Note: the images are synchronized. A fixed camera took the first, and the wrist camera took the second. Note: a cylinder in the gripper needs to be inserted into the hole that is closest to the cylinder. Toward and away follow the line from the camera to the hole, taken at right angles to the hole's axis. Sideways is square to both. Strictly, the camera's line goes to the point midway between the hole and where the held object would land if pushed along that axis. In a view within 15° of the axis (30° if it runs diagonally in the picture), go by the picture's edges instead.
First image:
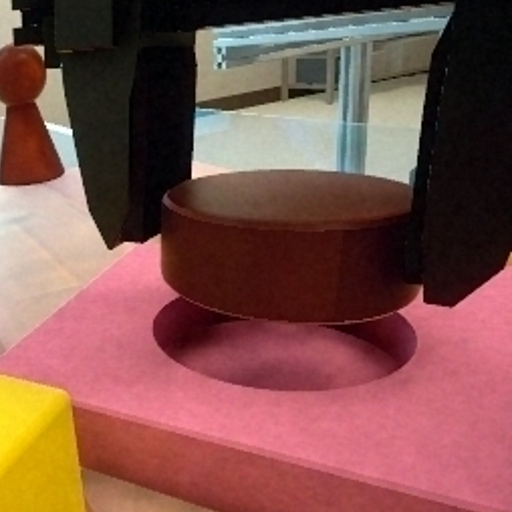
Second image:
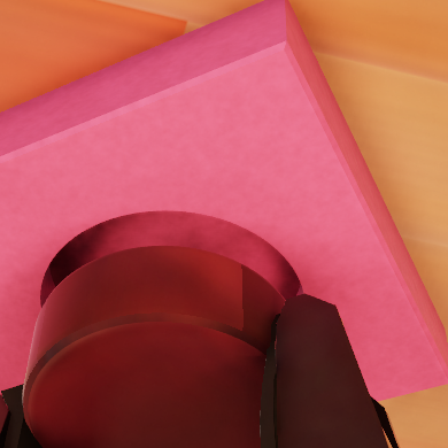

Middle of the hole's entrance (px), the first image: (273, 325)
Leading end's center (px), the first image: (279, 279)
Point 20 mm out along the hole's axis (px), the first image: (273, 224)
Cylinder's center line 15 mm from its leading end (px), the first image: (285, 199)
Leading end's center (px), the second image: (167, 343)
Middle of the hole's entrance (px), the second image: (171, 310)
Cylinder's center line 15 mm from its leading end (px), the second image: (163, 413)
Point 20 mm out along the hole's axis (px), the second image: (164, 405)
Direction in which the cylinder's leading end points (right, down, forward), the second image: [0.05, -0.66, 0.75]
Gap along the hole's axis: 0.009 m
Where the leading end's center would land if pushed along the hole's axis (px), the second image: (170, 303)
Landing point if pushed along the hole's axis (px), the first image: (278, 321)
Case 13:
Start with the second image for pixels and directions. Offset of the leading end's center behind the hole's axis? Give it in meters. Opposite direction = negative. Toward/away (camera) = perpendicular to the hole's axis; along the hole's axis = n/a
-0.002
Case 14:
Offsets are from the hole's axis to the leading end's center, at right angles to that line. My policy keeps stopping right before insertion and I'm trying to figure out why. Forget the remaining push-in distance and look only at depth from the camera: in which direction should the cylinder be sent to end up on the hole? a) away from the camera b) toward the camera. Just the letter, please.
a
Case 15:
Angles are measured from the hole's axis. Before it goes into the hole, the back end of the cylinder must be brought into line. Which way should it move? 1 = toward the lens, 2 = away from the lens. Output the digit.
2
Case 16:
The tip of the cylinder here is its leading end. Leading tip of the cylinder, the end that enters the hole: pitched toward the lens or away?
Away
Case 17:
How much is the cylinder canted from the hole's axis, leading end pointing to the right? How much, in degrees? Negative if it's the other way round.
-1
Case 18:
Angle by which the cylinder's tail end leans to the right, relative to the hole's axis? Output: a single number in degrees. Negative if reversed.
1
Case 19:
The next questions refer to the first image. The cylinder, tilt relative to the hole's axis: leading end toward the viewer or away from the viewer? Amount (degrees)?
Toward, 2°
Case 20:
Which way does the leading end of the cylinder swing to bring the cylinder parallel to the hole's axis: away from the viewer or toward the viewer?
Away
